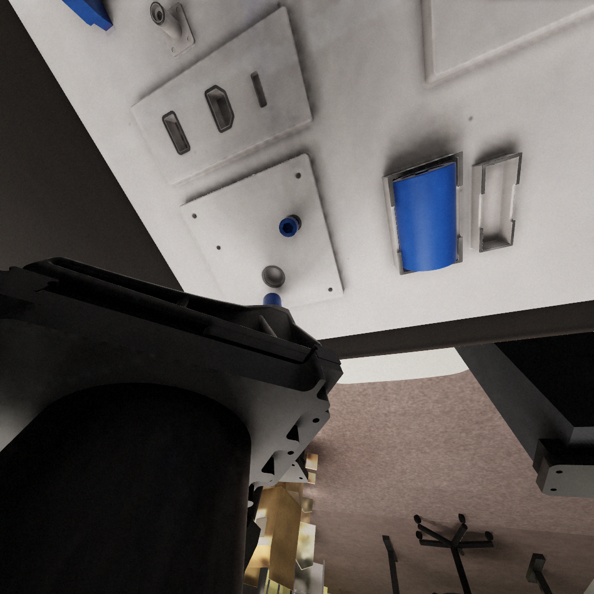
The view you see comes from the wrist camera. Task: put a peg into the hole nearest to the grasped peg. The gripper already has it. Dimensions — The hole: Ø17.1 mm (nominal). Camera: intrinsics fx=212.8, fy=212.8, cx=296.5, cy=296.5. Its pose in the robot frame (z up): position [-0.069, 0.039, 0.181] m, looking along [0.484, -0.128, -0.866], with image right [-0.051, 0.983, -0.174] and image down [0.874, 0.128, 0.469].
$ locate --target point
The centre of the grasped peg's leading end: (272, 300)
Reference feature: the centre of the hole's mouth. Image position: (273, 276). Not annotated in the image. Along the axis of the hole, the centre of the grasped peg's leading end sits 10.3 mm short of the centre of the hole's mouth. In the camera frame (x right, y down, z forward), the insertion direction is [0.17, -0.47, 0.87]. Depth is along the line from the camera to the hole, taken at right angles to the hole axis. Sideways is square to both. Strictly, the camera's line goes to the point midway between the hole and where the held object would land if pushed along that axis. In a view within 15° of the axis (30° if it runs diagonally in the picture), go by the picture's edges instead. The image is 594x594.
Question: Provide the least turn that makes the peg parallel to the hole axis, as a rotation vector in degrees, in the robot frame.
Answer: [17, 3, 0]
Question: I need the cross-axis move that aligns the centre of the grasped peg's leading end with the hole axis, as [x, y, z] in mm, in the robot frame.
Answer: [-18.1, -1.6, 0.0]
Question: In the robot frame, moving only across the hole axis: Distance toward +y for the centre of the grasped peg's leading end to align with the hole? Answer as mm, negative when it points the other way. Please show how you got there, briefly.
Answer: Move to the right ≈ -10.0 mm, along [0.47, 0.88, 0.00]
Move away from the viewer ≈ -15.2 mm, along [0.88, -0.47, 0.00]
y: -10.0 × 0.88 + -15.2 × -0.47 = -1.7 mm
Answer: -1.7
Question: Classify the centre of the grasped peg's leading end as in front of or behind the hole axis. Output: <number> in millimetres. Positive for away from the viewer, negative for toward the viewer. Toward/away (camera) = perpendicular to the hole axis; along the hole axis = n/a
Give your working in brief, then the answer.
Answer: Leading end at (272, 300), hole at (273, 276)
Gap along the axis ≈ 10.3 mm
Pushed straight in, it lands at (275, 295)
Its miss has a component of 14.6 px away from the viewer
Scale that way ≈ 0.96 px/mm
Offset = 14.6 / 0.96 = 15.2 mm
Answer: +15.2
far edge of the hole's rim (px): (269, 284)
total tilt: 17°
